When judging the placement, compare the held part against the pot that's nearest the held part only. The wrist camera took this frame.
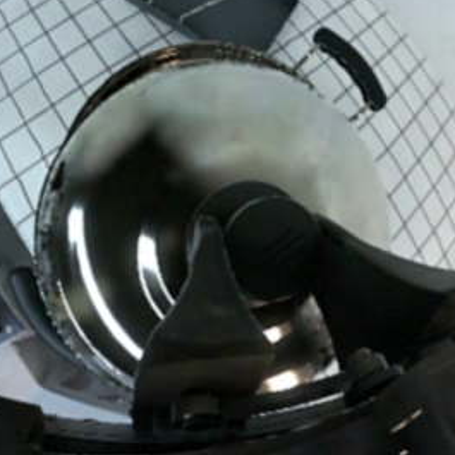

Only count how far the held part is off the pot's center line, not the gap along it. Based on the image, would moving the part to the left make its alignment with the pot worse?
Yes

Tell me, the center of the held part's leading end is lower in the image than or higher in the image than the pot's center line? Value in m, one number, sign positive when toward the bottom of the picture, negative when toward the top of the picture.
0.0313

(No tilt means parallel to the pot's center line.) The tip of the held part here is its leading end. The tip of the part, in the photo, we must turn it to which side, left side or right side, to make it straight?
right

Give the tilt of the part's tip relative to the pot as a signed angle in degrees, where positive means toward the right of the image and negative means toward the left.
-2°

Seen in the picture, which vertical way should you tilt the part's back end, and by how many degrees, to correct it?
Down, 2°

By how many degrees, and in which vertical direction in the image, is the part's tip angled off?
2° down
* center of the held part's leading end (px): (226, 240)
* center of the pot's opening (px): (217, 190)
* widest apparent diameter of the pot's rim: 299 px
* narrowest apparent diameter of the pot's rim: 296 px
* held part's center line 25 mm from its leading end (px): (238, 243)
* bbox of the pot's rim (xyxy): [58, 45, 355, 343]
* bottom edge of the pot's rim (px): (216, 343)

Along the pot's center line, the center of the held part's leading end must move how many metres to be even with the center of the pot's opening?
Hard to tell from nearly end-on: roughly 0.0220 to 0.0460 m. A side view would help.
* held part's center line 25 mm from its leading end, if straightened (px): (237, 245)
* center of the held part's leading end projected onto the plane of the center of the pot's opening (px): (214, 235)
